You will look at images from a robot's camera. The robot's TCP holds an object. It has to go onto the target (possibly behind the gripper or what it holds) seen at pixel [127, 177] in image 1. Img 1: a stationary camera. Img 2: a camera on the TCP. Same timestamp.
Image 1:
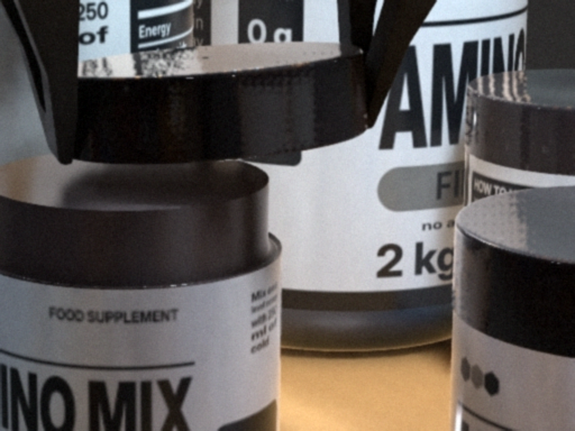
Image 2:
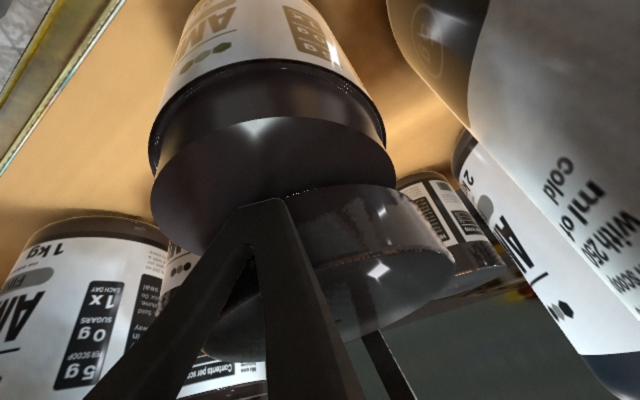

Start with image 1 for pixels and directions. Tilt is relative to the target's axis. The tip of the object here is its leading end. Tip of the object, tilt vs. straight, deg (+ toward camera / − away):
4°
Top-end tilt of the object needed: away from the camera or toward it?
The top end needs tilting 4° toward the camera.
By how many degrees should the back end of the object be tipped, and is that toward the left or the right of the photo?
5°, toward the right.
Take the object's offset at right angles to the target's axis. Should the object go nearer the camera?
Yes
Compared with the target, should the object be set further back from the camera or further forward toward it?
Further forward
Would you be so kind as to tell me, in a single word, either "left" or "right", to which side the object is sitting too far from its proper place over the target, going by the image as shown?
right
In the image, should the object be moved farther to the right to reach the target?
No
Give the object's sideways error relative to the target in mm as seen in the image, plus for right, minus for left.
+25.4 mm
